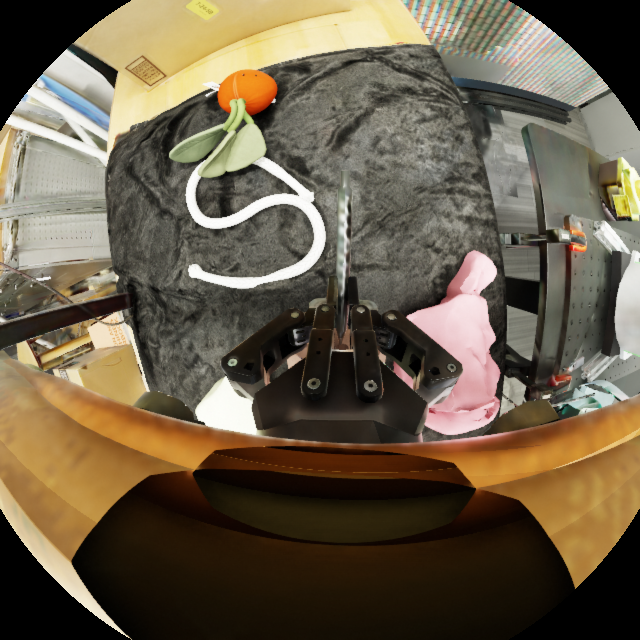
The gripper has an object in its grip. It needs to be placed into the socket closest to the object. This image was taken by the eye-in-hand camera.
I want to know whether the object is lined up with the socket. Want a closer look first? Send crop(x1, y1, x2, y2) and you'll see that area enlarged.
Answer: crop(280, 280, 380, 380)
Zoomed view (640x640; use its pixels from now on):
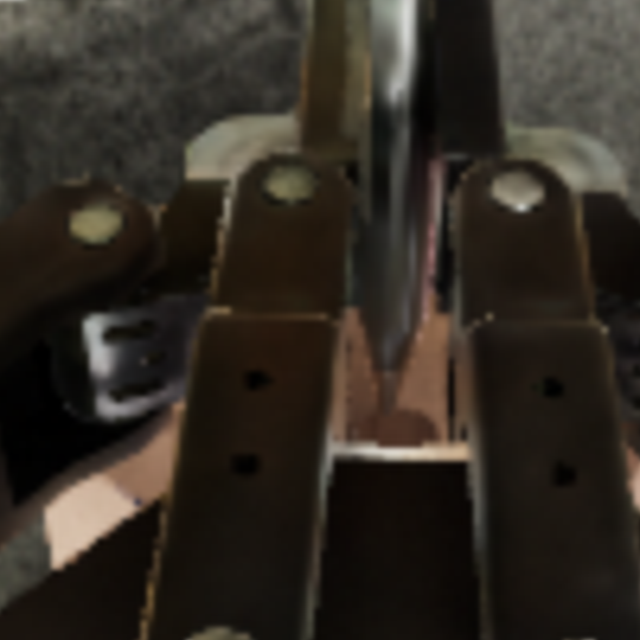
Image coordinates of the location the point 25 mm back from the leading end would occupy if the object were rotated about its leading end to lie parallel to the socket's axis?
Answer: (388, 266)
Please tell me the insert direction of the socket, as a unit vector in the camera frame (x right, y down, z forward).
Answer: [0.04, 0.81, 0.58]
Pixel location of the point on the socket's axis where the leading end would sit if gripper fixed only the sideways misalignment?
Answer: (397, 420)
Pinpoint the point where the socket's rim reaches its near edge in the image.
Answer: (396, 465)
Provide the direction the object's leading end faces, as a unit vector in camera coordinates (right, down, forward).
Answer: [0.01, 0.81, 0.59]
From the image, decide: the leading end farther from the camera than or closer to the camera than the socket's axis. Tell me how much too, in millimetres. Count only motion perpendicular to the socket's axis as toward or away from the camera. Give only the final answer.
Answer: 1.9 mm farther
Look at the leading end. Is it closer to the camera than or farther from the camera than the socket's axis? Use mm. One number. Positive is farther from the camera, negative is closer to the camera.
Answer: 1.9
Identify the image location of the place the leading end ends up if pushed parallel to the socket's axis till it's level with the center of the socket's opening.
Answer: (385, 426)
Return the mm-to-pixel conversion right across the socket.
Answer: 7.1
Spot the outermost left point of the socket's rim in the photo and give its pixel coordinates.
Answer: (354, 435)
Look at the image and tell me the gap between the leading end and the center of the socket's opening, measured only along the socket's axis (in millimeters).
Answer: 2.8
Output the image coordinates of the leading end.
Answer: (386, 411)
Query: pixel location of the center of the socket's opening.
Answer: (397, 436)
